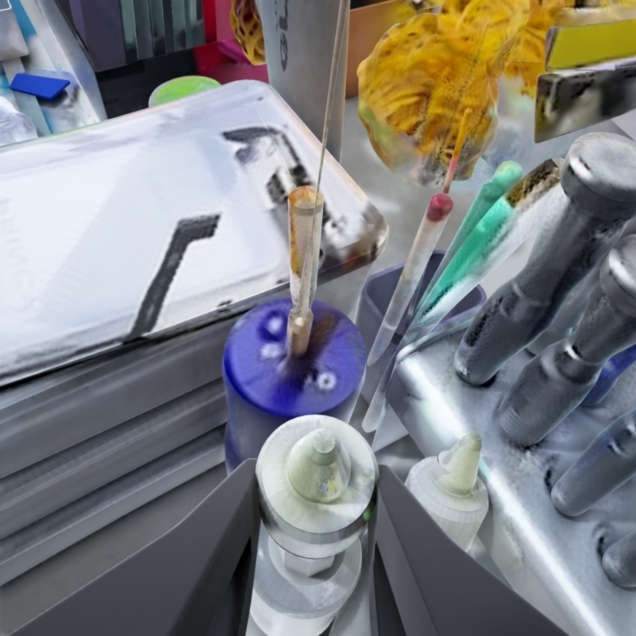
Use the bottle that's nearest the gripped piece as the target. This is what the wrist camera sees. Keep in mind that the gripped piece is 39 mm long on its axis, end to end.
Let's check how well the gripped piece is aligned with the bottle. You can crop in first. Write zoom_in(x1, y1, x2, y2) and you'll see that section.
zoom_in(140, 296, 480, 636)
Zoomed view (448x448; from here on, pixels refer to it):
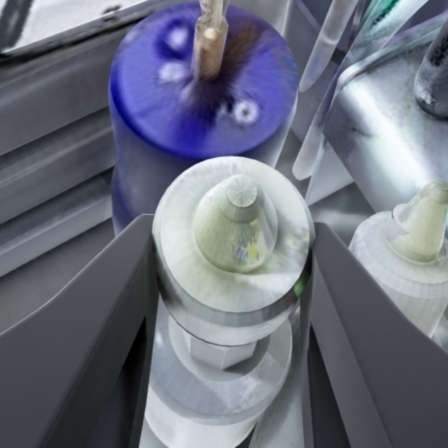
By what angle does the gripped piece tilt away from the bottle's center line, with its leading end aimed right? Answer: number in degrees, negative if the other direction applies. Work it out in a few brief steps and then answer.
Leading end at (227, 270)
30 mm back along its center line: (233, 211)
If it were straight, that would be at (239, 197)
The difference has a component of 6.3 px left
At about 8.1 px/mm, that's 6.3 / 8.1 = 0.8 mm
Its rear end leans asin(0.8 / 30) = 2° that way, so its leading end points right
=> 2
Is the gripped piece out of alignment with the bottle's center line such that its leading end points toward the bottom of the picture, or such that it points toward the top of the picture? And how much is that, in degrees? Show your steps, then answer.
Leading end at (227, 270)
30 mm back along its center line: (233, 211)
If it were straight, that would be at (239, 197)
The difference has a component of 13.5 px toward the bottom of the picture
At about 7.76 px/mm, that's 13.5 / 7.76 = 1.7 mm
Its rear end leans asin(1.7 / 30) = 3° that way, so its leading end points toward the top of the picture
=> Up, 3 degrees
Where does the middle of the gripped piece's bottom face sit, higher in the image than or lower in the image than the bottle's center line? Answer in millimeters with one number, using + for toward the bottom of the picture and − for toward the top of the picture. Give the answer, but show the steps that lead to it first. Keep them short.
Leading end at (227, 270), bottle at (224, 302)
Gap along the axis ≈ 33.1 mm
Pushed straight on, it lands at (219, 321)
Its miss has a component of 19.5 px toward the bottom of the picture
Scale that way ≈ 5.34 px/mm
Offset = 19.5 / 5.34 = 3.7 mm
=> 3.7
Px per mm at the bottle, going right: 5.1
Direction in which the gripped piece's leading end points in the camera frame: [-0.03, 0.51, 0.86]
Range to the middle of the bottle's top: 15.7 cm
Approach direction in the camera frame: [-0.06, 0.56, 0.82]
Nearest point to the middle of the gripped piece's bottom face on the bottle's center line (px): (233, 247)
